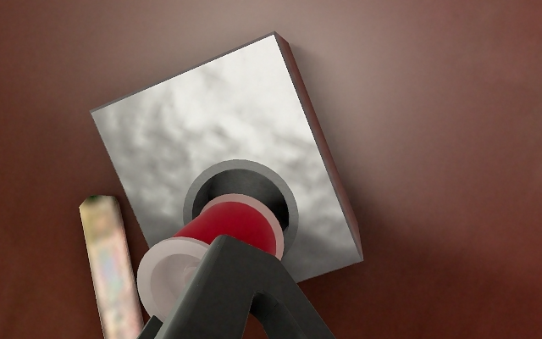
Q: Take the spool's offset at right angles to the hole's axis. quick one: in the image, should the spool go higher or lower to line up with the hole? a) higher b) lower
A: a

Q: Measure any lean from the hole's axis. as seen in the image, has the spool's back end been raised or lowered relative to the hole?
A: it's been lowered.

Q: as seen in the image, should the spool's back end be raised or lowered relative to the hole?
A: it should be raised.

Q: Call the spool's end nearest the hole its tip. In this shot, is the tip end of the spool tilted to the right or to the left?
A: It's tilted to the right.

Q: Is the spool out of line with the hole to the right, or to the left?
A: right

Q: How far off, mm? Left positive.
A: -1 mm
